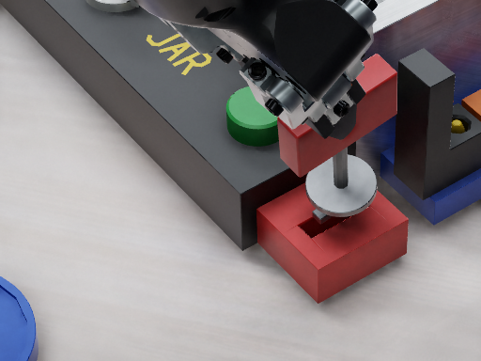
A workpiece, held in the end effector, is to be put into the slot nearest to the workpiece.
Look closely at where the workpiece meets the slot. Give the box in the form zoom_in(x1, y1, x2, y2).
zoom_in(260, 90, 440, 270)
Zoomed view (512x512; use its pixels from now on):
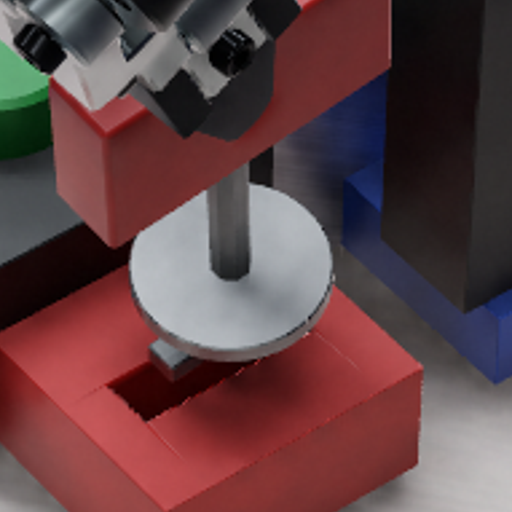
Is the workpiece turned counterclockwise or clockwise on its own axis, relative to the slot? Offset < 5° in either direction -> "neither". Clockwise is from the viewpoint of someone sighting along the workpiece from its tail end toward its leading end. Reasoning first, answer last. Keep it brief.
Across its leading end, its midline runs from (161, 378) to (304, 282)
Matched to the slot, that would run from (160, 377) to (305, 283)
So it's rolled about 1° counterclockwise
Answer: neither
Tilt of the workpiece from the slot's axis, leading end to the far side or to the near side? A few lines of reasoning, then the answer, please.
Leading end at (233, 329)
30 mm back along its center line: (228, 196)
If it were straight, that would be at (236, 164)
The difference has a component of 29.3 px to the near side
At about 5.64 px/mm, that's 29.3 / 5.64 = 5.2 mm
Its tail end leans asin(5.2 / 30) = 10° that way, so its leading end points to the far side
Answer: Far side
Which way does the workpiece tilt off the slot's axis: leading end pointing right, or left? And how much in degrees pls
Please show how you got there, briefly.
Leading end at (233, 329)
30 mm back along its center line: (228, 196)
If it were straight, that would be at (236, 164)
The difference has a component of 7.6 px left
At about 8.02 px/mm, that's 7.6 / 8.02 = 0.9 mm
Its tail end leans asin(0.9 / 30) = 2° that way, so its leading end points right
Answer: Right, 2°
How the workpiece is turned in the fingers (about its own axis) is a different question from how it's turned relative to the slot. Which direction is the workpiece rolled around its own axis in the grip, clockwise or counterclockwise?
Clockwise
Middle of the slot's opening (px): (211, 357)
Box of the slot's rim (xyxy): [109, 295, 311, 420]
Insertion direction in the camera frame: [0.03, 0.70, 0.71]
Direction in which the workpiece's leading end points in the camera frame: [0.07, 0.57, 0.82]
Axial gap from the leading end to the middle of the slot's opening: 4.7 mm
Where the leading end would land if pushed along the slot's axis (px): (233, 354)
